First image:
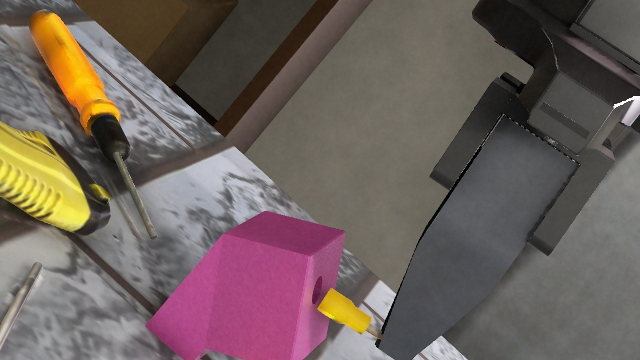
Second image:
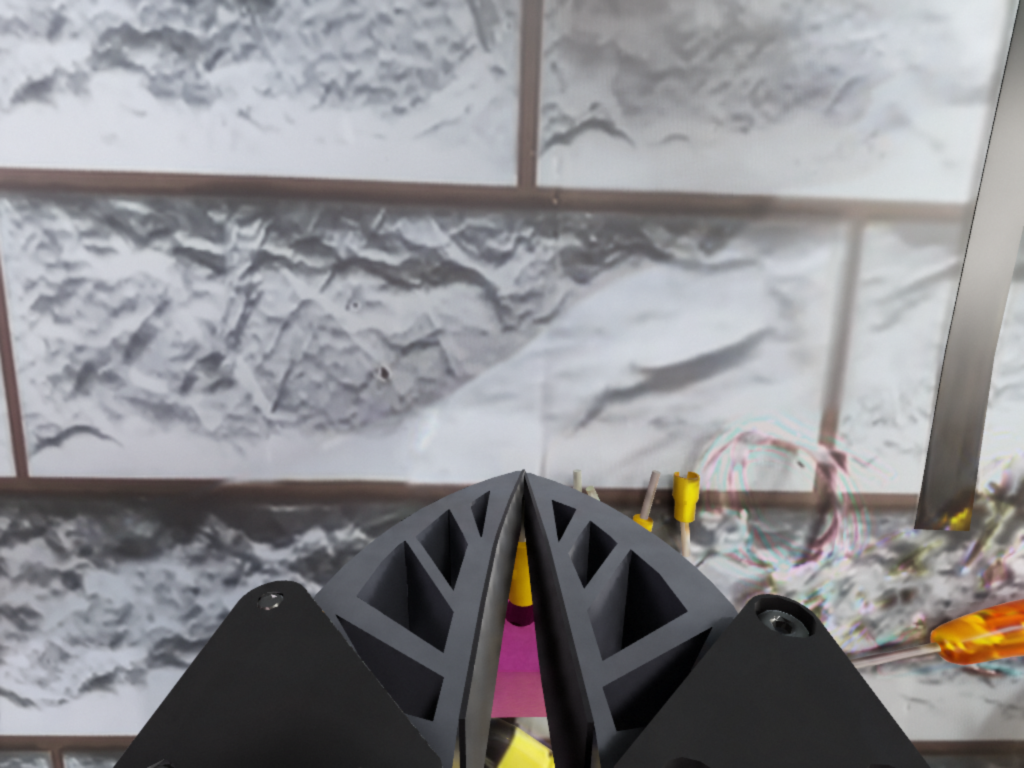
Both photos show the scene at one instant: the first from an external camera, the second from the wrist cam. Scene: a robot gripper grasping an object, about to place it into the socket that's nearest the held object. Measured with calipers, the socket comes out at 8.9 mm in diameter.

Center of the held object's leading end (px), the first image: (323, 298)
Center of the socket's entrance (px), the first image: (317, 290)
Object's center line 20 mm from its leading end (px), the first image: (378, 334)
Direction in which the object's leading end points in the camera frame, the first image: [-0.84, -0.54, 0.05]
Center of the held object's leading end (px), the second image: (523, 595)
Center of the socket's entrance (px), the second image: (520, 608)
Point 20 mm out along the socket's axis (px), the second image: (531, 562)
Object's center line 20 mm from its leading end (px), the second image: (521, 523)
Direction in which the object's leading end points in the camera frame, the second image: [0.03, 0.95, 0.31]
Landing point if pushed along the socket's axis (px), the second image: (521, 600)
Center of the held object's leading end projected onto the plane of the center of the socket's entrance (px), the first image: (315, 296)

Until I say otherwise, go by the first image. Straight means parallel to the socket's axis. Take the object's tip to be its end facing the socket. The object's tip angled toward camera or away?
toward

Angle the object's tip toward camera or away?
away

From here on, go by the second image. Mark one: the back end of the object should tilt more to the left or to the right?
right

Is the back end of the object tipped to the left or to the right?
left
